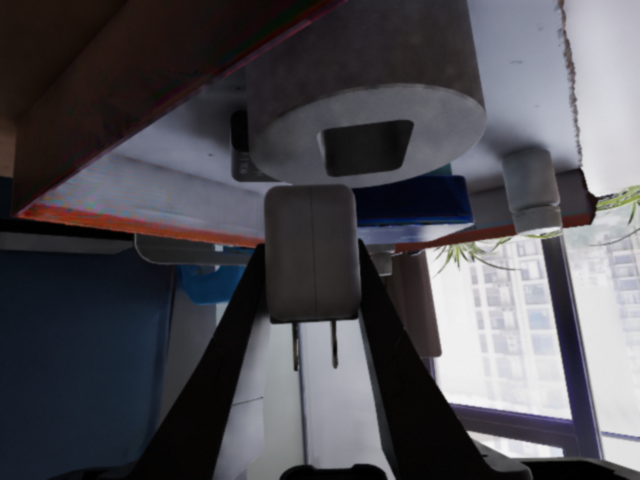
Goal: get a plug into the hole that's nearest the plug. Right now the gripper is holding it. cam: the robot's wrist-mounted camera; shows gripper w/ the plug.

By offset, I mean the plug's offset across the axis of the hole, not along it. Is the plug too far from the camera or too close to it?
Too close to the camera, by 2 mm.
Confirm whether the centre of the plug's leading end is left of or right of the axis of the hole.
Left
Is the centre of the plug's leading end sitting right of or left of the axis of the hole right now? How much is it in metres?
Left, 0.022 m
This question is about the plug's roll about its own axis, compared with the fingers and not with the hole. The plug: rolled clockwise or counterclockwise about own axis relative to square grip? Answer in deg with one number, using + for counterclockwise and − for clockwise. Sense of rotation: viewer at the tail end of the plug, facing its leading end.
-7.2
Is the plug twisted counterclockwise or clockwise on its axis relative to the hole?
Clockwise
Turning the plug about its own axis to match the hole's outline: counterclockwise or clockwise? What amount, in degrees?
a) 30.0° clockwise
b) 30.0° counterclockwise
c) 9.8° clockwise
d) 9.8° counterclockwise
d
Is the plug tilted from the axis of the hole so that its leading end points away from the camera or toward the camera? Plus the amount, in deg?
Toward, 2.9°
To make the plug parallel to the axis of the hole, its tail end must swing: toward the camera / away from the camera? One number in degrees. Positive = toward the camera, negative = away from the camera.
2.9
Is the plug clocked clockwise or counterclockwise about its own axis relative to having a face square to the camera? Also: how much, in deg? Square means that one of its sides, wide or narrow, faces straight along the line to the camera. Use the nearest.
Clockwise, 2.3°
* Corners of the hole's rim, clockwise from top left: (314, 130), (416, 117), (400, 169), (327, 178)
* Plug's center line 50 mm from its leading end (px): (314, 340)
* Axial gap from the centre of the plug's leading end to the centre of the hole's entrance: 0.015 m
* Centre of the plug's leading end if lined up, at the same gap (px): (368, 192)
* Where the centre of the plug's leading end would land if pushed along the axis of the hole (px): (304, 156)
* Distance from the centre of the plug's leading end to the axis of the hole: 0.022 m
